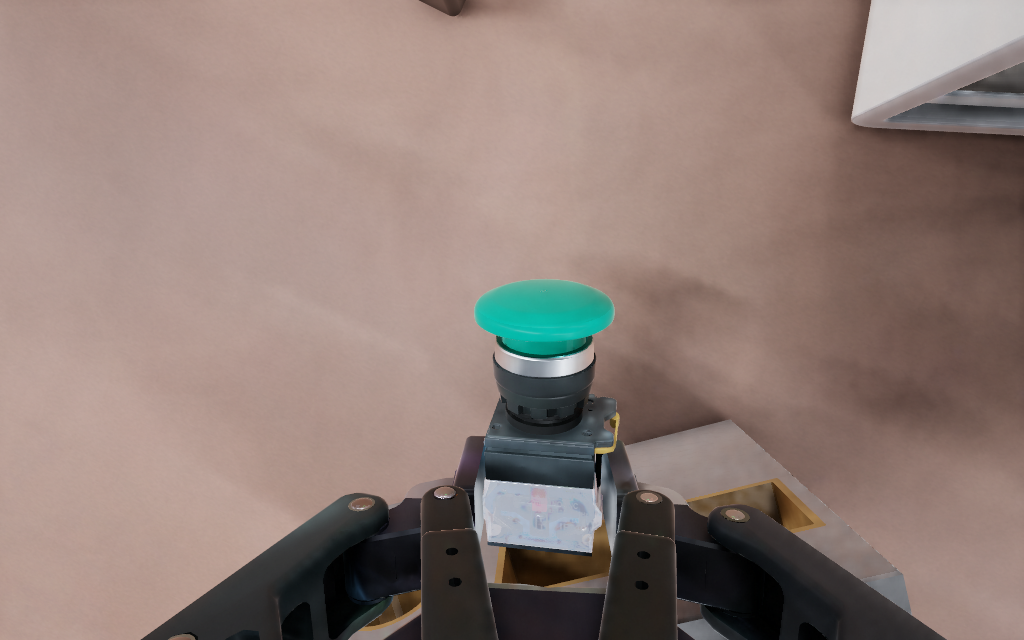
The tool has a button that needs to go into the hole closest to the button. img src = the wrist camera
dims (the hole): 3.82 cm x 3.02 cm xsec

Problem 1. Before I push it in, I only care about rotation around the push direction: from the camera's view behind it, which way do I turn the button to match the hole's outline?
Counterclockwise
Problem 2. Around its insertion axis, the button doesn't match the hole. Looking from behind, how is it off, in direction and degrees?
Clockwise by 9°
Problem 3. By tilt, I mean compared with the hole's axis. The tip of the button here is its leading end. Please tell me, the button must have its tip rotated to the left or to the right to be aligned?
To the right.
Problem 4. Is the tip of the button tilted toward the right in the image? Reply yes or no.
no
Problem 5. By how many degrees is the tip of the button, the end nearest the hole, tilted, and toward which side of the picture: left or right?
13° to the left
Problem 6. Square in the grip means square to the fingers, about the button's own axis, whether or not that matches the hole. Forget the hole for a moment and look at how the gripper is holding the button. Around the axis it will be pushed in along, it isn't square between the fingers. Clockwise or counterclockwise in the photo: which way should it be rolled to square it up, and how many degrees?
counterclockwise, 7 degrees
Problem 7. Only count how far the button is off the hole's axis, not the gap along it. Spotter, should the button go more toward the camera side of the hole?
No
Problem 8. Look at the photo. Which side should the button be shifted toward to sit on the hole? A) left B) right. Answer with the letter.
B
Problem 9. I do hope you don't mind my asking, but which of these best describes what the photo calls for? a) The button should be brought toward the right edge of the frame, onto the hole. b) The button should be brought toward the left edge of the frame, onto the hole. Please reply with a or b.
a
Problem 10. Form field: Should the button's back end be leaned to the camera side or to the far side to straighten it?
The back end should be leaned 17° to the far side.
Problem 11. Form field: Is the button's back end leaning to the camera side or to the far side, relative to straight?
The back end leans 17° to the camera side.
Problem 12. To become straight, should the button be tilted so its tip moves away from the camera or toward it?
It should be tilted so its tip moves toward the camera.
